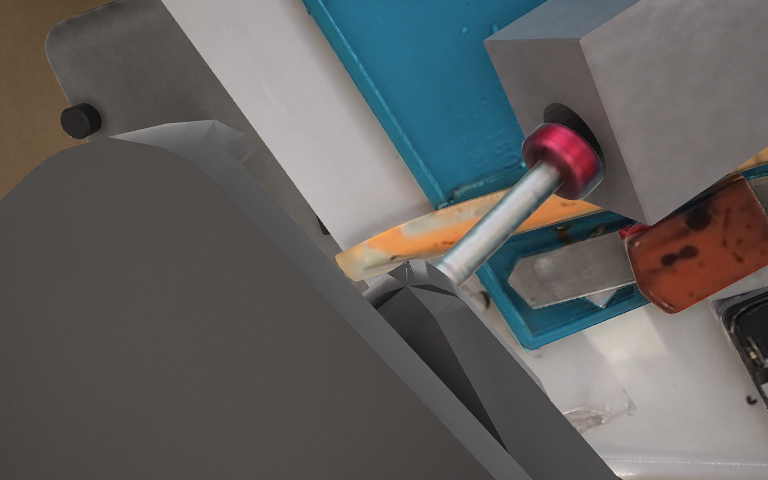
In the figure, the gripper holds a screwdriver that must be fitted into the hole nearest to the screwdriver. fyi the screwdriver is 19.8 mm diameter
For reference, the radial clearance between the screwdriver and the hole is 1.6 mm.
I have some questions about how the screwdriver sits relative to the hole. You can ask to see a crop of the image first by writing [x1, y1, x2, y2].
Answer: [350, 0, 680, 330]
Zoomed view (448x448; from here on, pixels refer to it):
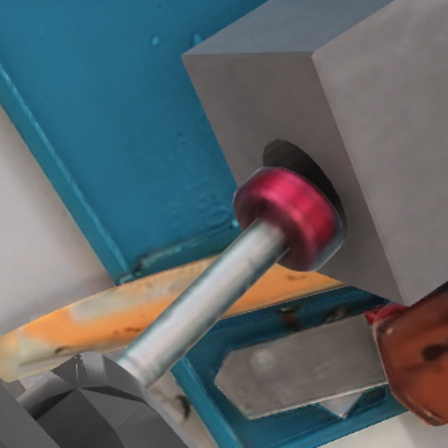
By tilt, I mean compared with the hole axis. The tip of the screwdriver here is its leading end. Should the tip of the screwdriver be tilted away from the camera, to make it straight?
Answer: No
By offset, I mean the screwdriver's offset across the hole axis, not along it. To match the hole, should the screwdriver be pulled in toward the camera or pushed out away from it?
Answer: Pushed out
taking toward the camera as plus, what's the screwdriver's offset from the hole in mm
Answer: +4 mm
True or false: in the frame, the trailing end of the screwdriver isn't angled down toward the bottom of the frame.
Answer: False
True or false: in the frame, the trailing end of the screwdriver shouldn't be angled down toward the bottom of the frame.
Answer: True
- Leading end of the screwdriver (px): (299, 207)
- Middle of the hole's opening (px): (303, 195)
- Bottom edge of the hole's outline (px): (339, 248)
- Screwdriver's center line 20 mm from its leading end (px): (223, 282)
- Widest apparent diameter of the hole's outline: 128 px
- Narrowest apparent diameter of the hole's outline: 56 px
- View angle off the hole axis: 66°
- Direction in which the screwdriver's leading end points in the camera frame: [0.71, -0.68, 0.19]
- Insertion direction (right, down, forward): [0.83, -0.54, 0.11]
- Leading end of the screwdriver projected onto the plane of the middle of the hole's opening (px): (315, 196)
